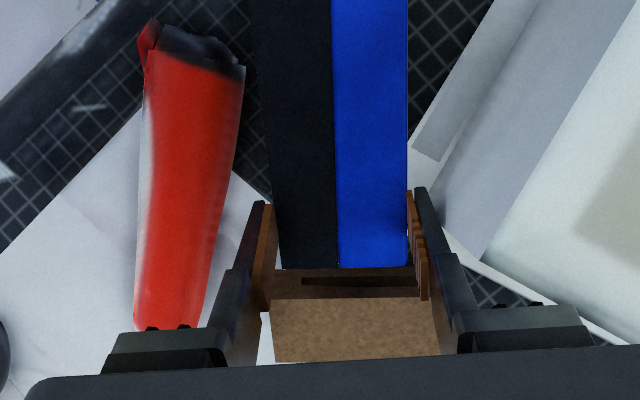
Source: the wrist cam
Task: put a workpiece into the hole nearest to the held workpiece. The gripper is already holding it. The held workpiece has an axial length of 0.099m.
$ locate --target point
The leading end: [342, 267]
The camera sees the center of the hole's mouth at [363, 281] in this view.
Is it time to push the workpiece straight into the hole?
Not yet. Tilt the workpiece's rear end 5 degrees nearer to the camera, pivoting on its leading end. Shift the workpiece 7.6 mm to the right and 0.7 mm further from the camera. Then slide it straight in.
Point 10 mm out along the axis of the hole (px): [363, 260]
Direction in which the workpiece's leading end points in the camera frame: [0.06, 0.92, 0.40]
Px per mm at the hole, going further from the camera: 1.7
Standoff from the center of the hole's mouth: 7.5 mm
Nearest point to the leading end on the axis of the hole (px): [363, 265]
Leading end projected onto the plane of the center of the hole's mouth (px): [343, 283]
